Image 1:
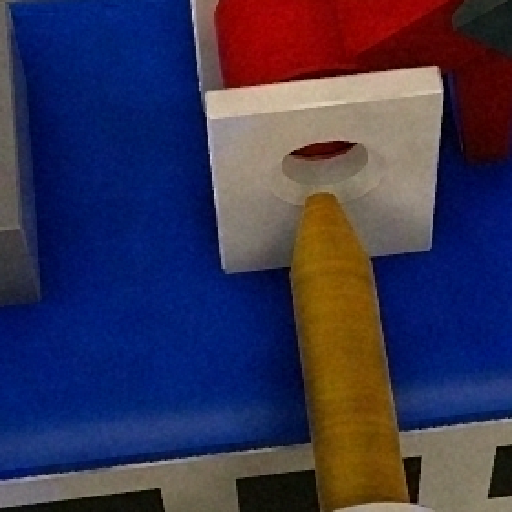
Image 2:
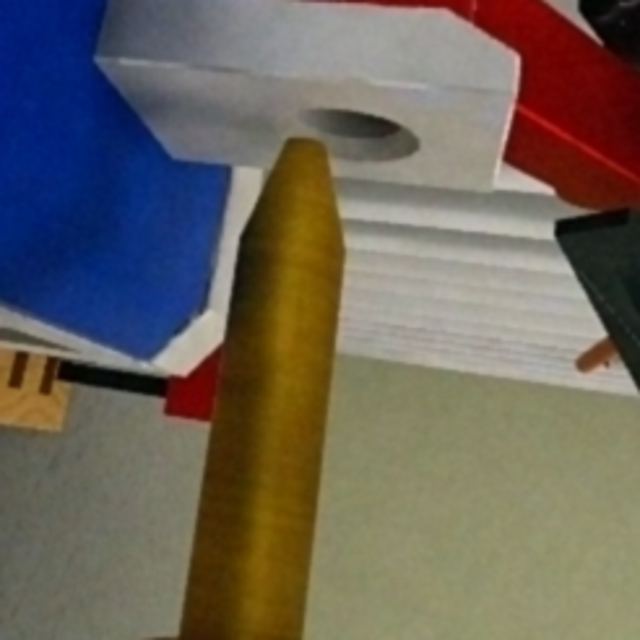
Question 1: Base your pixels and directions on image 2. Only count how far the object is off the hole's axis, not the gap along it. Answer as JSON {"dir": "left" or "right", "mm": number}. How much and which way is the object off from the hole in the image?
{"dir": "left", "mm": 3.0}
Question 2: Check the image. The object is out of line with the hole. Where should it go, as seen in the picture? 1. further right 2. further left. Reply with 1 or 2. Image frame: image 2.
1
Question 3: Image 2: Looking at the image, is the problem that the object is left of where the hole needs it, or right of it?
It's left of it.
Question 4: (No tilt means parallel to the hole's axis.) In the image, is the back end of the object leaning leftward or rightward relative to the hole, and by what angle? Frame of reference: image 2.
Rightward, 3°
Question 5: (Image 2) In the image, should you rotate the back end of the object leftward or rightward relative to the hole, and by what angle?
Leftward, 3°
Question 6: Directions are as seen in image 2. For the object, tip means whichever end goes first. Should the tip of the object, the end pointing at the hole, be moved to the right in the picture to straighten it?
Yes
